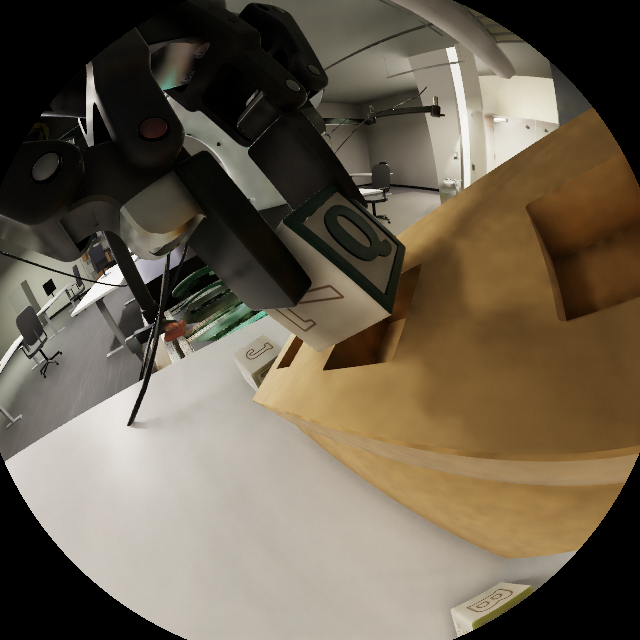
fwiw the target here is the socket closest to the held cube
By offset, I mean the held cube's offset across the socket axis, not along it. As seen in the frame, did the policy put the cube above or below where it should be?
Above
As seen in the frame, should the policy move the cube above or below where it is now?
Below
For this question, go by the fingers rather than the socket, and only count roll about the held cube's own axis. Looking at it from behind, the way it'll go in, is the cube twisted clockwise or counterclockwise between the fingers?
counterclockwise
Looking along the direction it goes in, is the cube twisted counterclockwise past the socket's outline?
Yes.
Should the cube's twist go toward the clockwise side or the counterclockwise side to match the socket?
clockwise
